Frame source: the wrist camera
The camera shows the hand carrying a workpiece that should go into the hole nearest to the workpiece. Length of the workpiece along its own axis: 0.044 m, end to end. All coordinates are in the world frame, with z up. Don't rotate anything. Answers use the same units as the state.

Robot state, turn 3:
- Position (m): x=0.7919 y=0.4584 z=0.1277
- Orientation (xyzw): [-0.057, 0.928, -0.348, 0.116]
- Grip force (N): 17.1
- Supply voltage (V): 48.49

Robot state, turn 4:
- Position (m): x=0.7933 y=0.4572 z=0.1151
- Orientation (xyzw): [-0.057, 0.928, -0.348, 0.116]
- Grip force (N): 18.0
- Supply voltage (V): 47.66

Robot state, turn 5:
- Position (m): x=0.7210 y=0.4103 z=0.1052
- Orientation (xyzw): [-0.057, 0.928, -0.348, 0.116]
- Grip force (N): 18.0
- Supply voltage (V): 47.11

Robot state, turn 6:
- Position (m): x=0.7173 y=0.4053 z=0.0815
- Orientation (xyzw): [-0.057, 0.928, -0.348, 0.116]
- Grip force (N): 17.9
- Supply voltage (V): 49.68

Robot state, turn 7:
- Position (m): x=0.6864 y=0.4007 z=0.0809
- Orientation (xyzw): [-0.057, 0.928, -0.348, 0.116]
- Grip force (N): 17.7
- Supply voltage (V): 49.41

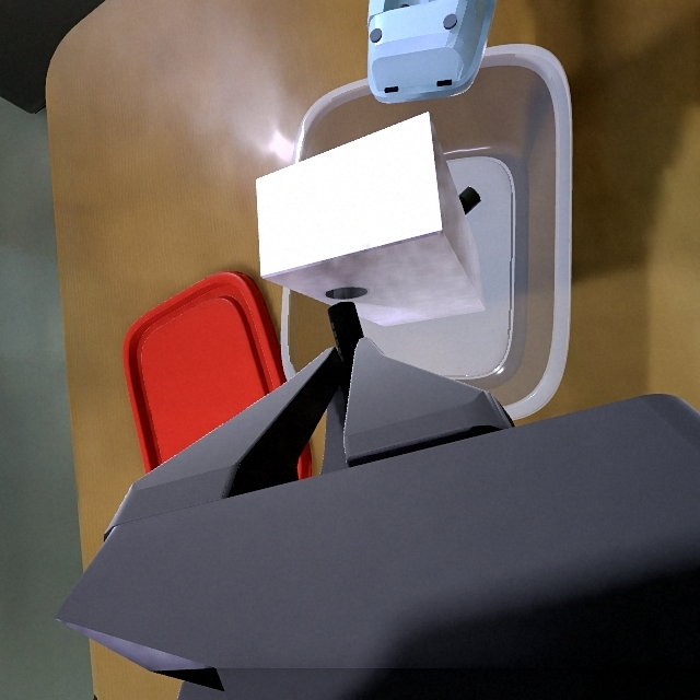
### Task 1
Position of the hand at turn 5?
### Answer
x=0.7210 y=0.4103 z=0.1052
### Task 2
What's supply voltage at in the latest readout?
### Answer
49.41 V
